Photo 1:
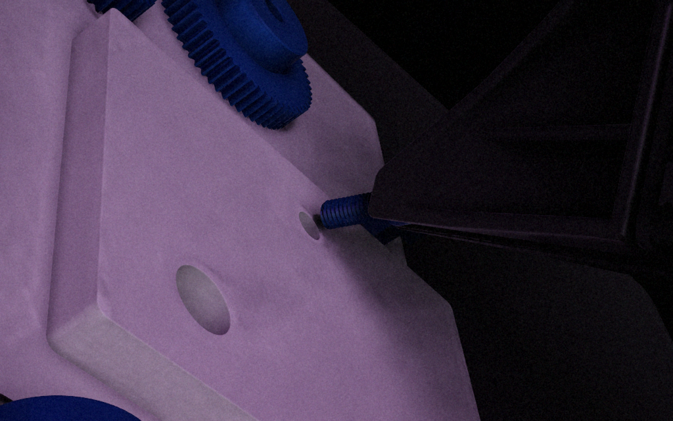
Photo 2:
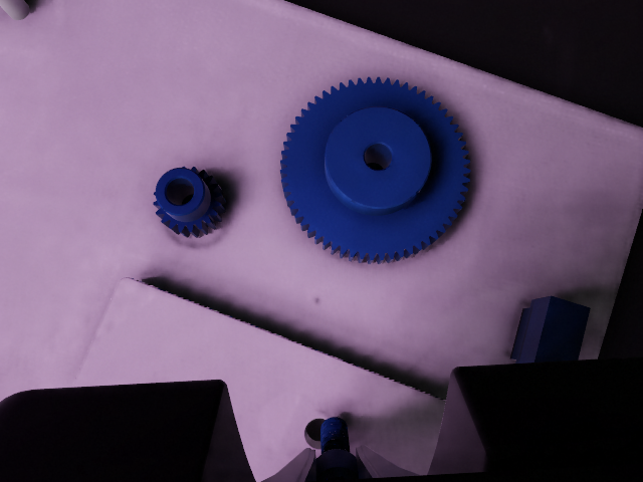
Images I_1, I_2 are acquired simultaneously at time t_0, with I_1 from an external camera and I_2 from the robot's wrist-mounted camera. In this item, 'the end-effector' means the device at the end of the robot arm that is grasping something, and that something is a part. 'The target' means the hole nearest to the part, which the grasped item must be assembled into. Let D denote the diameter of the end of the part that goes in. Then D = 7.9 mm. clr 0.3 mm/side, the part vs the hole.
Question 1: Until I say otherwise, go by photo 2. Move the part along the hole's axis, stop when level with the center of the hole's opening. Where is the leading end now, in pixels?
(333, 426)
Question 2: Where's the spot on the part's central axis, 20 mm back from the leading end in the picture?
(336, 469)
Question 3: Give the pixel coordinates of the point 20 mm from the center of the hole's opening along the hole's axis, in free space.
(319, 444)
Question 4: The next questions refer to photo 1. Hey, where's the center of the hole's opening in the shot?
(309, 225)
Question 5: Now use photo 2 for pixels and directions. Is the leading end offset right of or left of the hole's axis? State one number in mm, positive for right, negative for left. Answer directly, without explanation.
4
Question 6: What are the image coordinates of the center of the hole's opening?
(319, 433)
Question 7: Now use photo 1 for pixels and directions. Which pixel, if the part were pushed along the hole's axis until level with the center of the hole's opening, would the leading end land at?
(315, 223)
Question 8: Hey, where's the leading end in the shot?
(327, 215)
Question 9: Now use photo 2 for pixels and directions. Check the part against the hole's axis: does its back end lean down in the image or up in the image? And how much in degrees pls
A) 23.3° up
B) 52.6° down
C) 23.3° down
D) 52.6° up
C
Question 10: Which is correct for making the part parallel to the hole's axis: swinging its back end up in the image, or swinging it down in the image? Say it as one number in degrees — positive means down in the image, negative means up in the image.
-23.3
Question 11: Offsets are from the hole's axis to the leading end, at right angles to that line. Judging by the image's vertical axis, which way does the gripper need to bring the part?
Down
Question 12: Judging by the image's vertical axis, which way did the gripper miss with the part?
Up
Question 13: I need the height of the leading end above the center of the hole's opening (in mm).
4 mm
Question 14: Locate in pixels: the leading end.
(333, 427)
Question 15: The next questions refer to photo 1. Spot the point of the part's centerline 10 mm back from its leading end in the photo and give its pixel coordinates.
(359, 209)
